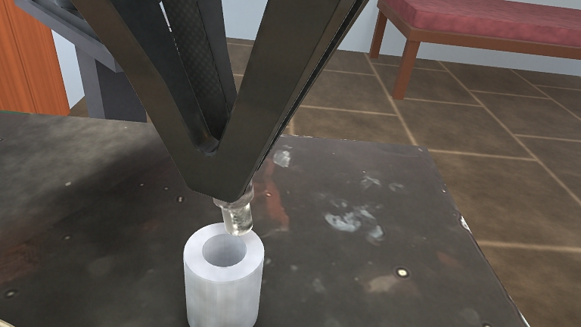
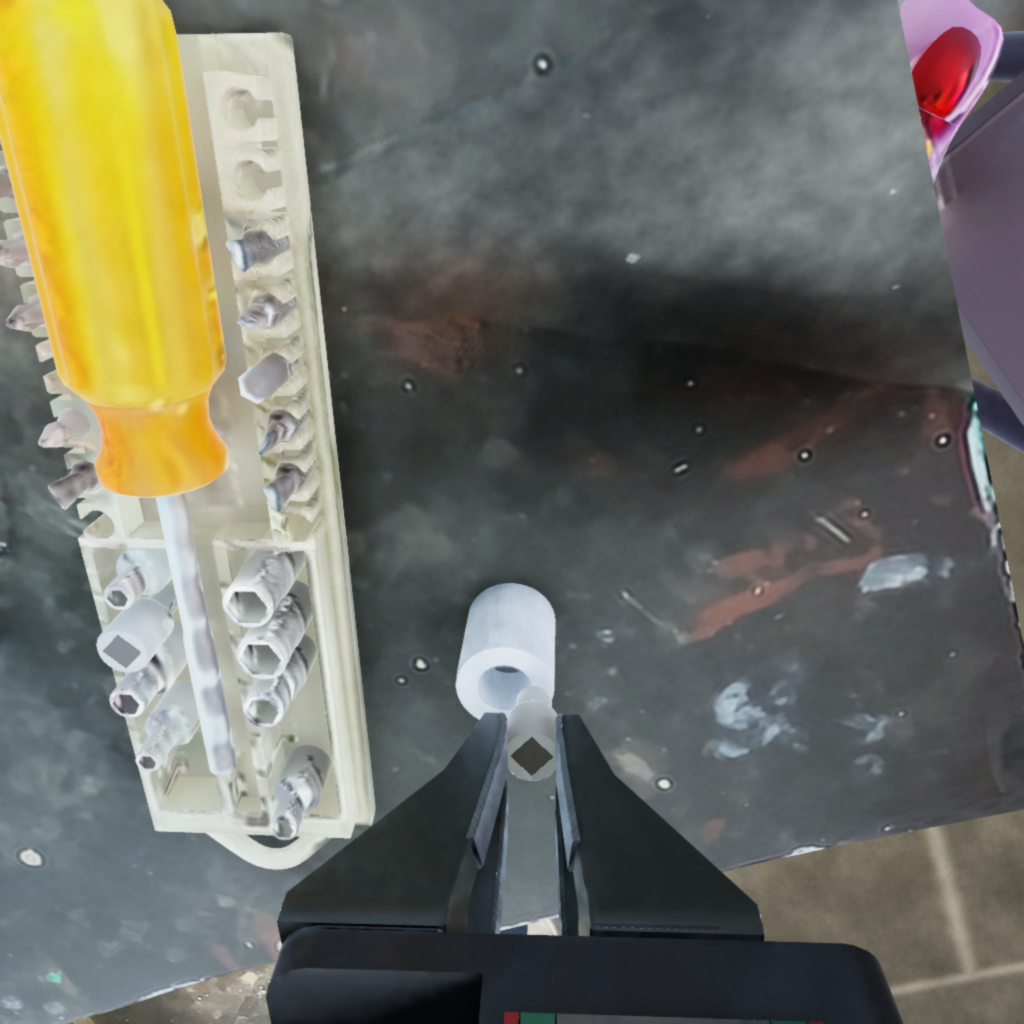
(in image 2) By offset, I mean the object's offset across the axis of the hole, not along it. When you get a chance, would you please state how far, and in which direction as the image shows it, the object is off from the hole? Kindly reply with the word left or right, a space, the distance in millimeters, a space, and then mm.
right 7.3 mm
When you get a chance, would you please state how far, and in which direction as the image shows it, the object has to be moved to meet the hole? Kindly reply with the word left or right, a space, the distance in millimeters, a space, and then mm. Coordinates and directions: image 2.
left 7.3 mm
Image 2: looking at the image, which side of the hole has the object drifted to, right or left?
right
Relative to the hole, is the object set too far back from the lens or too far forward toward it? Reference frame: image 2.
Too far back from the lens, 0.6 mm.
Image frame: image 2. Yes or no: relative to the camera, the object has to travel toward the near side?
Yes
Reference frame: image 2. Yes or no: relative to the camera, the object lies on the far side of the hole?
Yes
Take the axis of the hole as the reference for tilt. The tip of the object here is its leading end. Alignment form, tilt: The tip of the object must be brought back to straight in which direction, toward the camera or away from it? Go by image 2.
The tip must be brought back 12° toward the camera.
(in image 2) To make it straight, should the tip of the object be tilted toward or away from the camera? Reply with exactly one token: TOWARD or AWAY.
TOWARD
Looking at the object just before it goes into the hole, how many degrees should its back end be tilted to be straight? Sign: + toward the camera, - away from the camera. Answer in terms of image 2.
-12°
